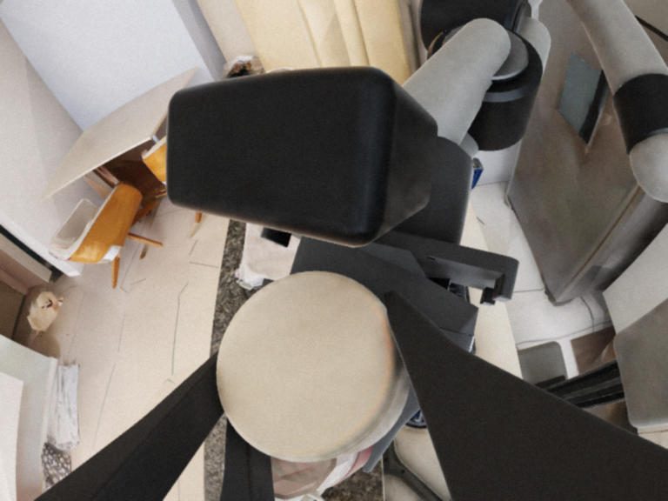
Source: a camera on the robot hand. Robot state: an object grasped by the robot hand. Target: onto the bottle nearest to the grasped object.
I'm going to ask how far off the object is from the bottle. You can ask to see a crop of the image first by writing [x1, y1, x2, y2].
[210, 161, 550, 501]
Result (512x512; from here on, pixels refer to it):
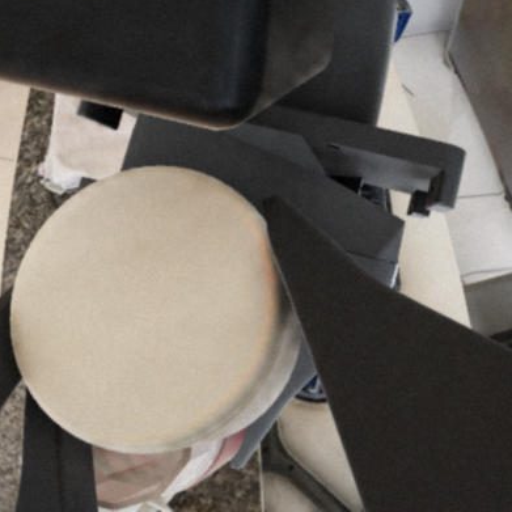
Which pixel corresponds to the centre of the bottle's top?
(102, 421)
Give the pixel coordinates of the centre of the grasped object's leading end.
(183, 328)
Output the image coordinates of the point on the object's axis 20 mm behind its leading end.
(134, 302)
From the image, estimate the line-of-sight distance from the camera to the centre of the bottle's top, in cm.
8.9 cm
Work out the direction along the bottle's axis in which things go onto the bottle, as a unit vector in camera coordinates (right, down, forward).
[0.24, 0.52, 0.82]
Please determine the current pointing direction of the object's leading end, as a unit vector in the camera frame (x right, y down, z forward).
[0.31, 0.53, 0.79]
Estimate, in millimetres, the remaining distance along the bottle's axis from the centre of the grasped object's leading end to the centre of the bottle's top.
4.3 mm
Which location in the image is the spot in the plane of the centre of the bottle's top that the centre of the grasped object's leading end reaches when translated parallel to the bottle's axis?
(189, 332)
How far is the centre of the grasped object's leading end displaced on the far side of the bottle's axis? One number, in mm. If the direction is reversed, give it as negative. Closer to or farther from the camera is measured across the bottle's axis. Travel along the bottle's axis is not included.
-13.6
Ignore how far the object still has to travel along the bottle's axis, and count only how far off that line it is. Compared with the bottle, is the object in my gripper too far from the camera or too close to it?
It's too close to the camera.
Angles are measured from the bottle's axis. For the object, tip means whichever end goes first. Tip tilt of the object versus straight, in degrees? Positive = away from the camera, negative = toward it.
-4°
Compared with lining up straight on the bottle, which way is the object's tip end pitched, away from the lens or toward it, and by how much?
Toward the lens, 4°
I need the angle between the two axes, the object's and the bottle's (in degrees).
4°
